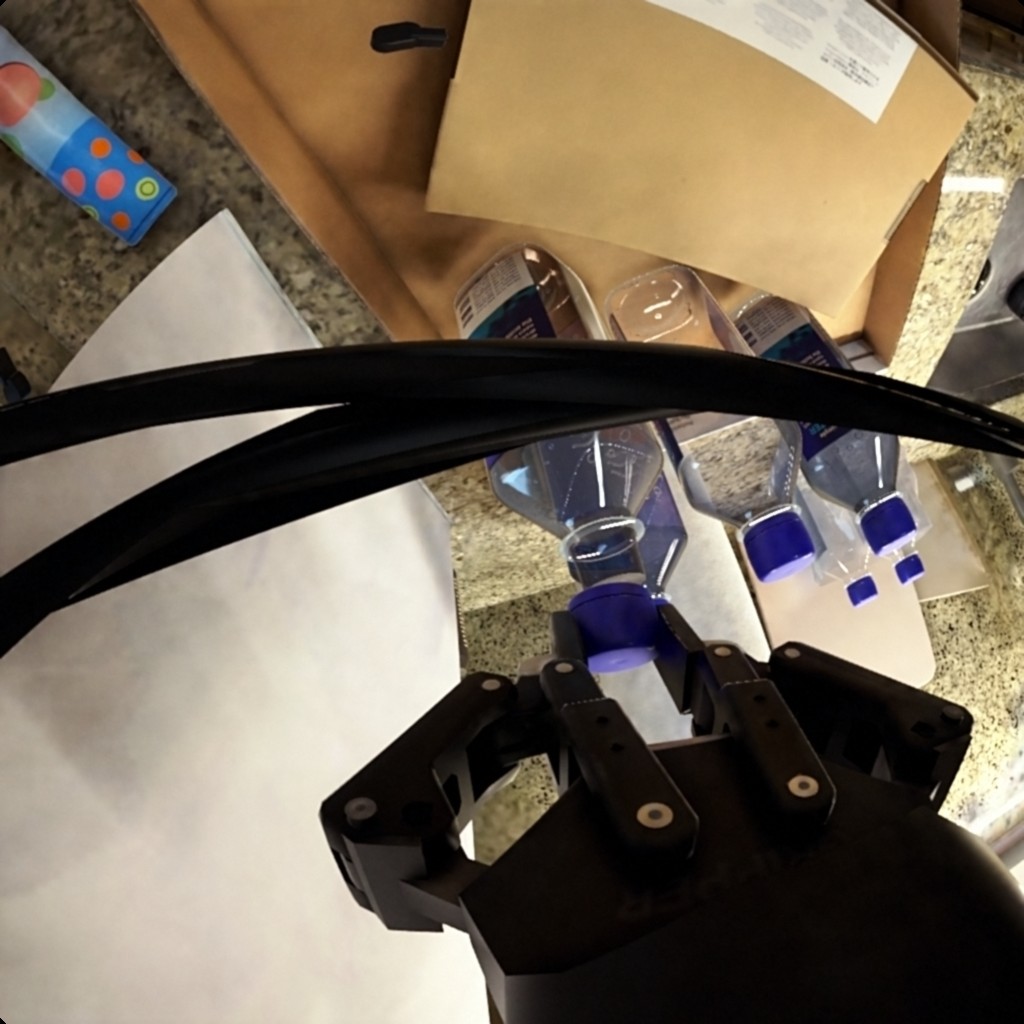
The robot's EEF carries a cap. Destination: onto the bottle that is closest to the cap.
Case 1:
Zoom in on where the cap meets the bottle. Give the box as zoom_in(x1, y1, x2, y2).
zoom_in(560, 540, 700, 680)
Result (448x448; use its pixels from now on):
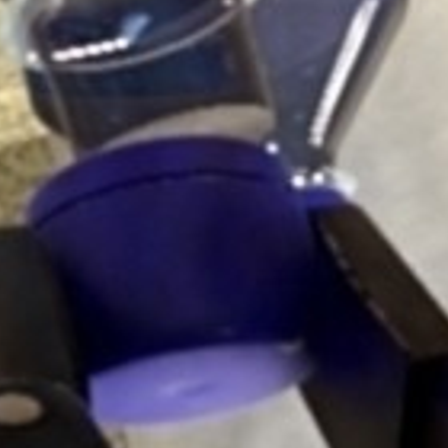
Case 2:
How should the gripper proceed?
Tilt the cap's tail end 6° right and 7° away from the camera, pivoting on its leading end. Move the cap 3.5 mm right and 6.2 mm away from the camera. Then push it straight on.
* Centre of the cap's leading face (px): (157, 194)
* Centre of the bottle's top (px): (178, 150)
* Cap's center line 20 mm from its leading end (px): (184, 371)
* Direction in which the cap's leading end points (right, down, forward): [-0.05, -0.82, 0.57]
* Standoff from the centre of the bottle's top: 6.0 mm
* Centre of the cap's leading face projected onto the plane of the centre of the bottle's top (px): (142, 142)
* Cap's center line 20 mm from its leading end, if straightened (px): (206, 372)
